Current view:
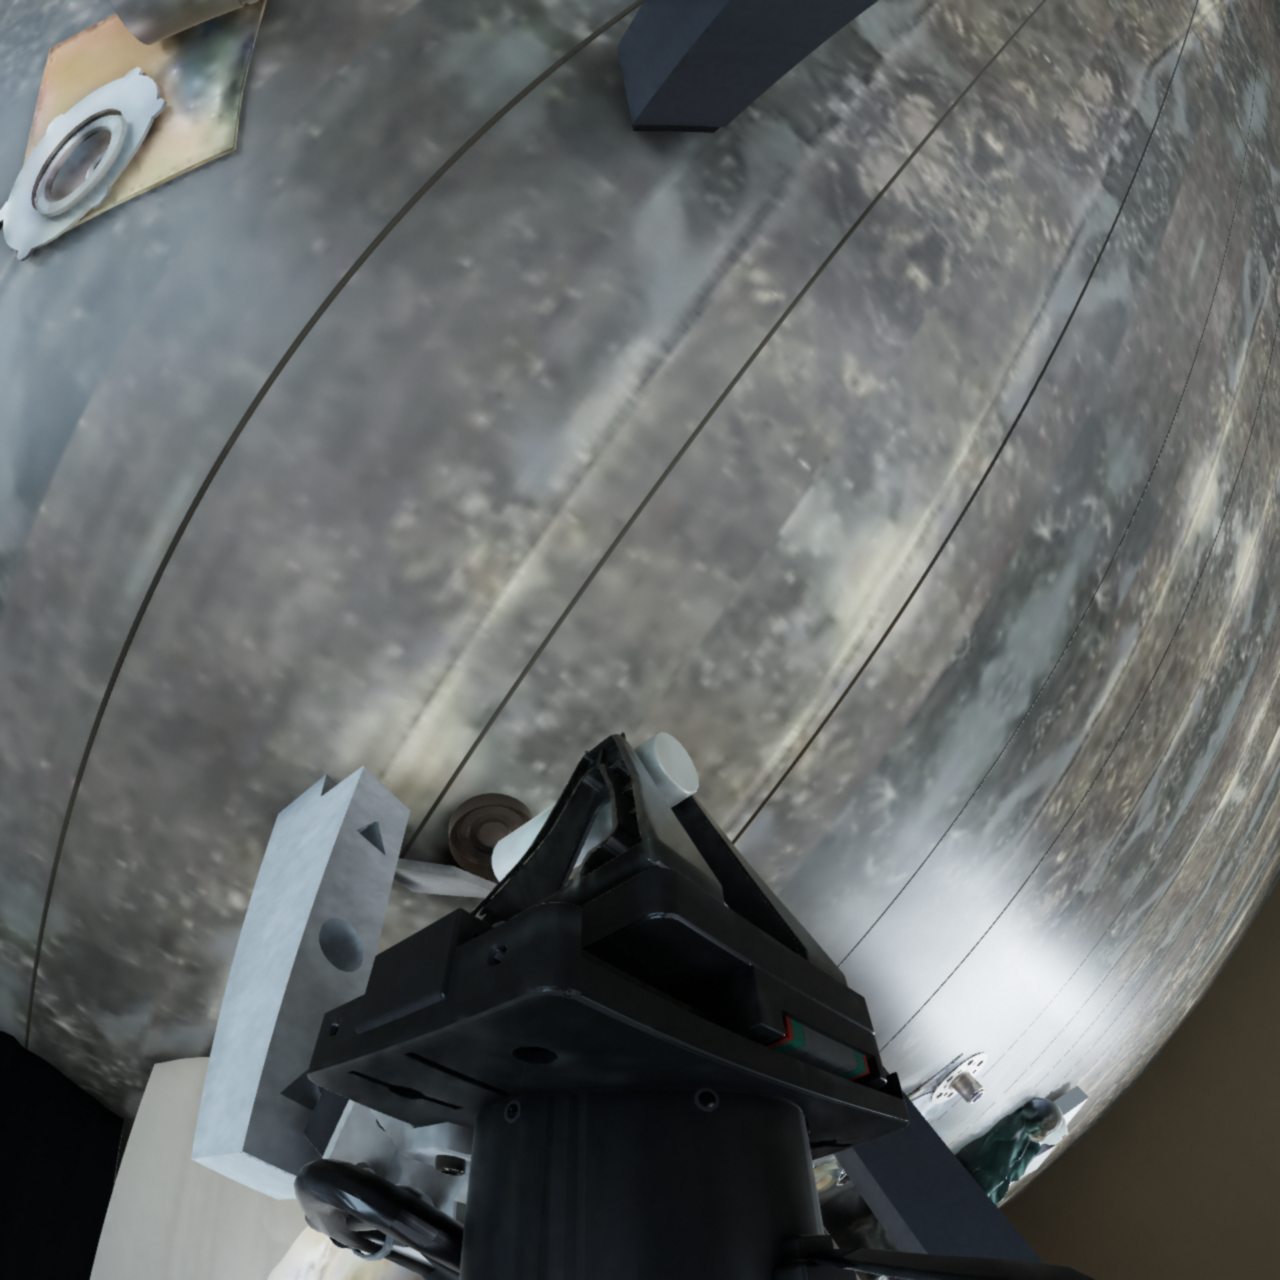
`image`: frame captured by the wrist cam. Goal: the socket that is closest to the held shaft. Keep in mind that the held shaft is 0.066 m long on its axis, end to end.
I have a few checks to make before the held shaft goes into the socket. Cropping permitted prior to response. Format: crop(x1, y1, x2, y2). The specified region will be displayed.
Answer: crop(160, 560, 760, 1160)
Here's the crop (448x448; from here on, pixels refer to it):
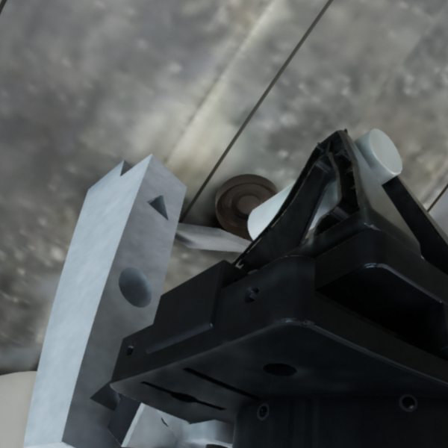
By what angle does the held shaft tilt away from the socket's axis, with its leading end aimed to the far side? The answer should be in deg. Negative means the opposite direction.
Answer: 12
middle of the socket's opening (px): (135, 287)
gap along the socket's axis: 0.0789 m
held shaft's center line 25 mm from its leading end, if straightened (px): (312, 201)
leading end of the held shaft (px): (264, 229)
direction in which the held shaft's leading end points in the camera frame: [-0.75, 0.57, 0.33]
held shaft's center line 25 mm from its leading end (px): (306, 204)
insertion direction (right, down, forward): [-0.82, 0.55, 0.13]
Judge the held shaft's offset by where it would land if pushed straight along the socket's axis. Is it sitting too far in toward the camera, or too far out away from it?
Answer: Too far out away from it
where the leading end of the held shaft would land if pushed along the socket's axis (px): (144, 293)
